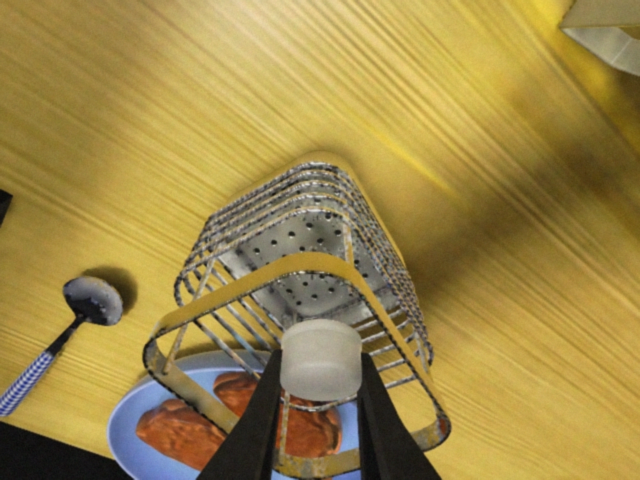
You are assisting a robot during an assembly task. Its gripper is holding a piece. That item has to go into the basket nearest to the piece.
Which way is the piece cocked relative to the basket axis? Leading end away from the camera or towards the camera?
Towards

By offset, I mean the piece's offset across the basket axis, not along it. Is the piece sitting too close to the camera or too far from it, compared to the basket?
Too close
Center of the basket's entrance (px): (311, 331)
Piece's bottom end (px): (321, 341)
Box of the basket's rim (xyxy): [159, 197, 441, 417]
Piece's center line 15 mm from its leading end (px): (320, 377)
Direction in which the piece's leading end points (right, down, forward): [0.02, -0.69, 0.72]
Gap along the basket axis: 6.2 mm
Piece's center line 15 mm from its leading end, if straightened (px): (321, 373)
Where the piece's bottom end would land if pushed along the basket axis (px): (321, 329)
